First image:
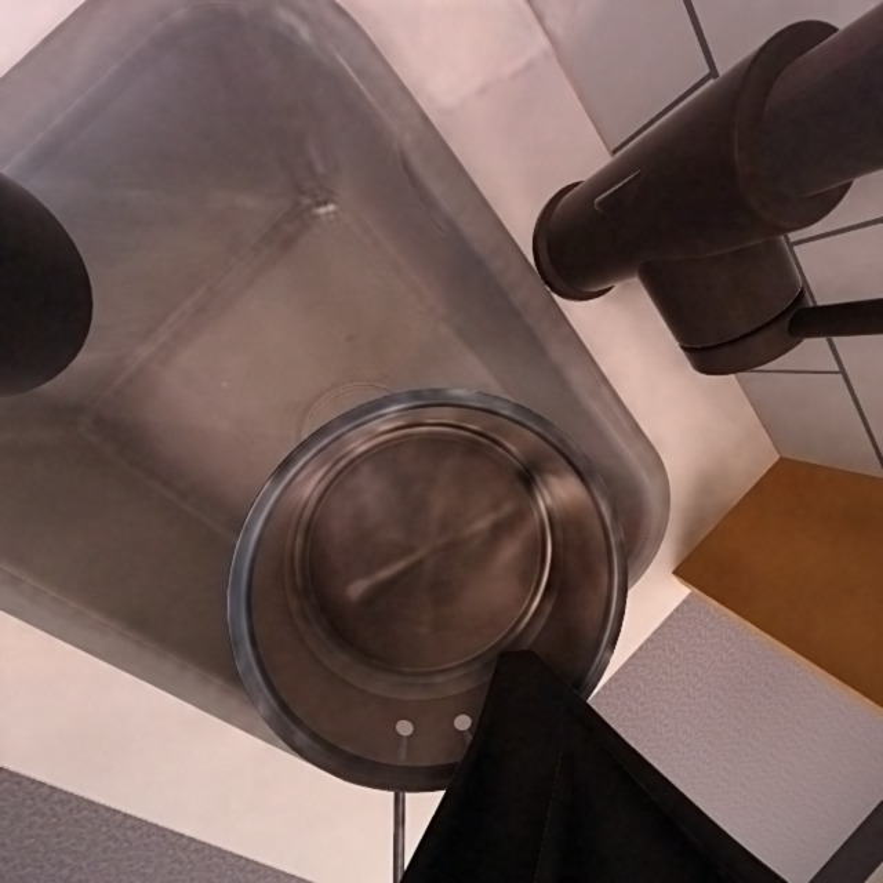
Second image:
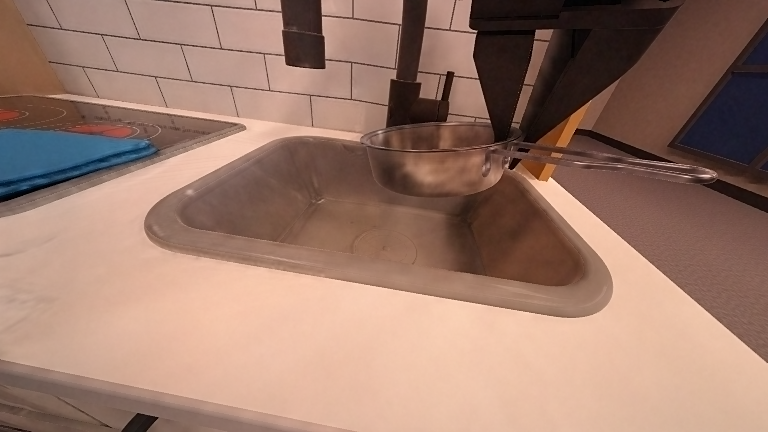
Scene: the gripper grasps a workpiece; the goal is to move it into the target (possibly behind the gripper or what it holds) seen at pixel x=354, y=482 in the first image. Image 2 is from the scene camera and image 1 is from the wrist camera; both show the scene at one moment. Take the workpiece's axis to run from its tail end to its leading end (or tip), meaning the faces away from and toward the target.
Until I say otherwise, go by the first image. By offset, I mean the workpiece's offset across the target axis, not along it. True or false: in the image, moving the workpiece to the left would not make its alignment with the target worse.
True
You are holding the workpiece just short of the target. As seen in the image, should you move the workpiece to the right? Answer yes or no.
No
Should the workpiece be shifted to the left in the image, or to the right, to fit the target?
It should be shifted to the left.
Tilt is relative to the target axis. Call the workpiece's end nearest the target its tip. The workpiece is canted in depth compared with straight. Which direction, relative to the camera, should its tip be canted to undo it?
Toward the camera
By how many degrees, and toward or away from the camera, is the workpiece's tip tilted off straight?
11 degrees, away from the camera.
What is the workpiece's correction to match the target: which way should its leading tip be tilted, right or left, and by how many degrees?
Left, 2 degrees
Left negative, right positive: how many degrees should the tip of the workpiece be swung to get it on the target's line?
-2°
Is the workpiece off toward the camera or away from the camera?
away from the camera
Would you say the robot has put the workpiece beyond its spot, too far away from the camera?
Yes
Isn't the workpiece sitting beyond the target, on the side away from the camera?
Yes
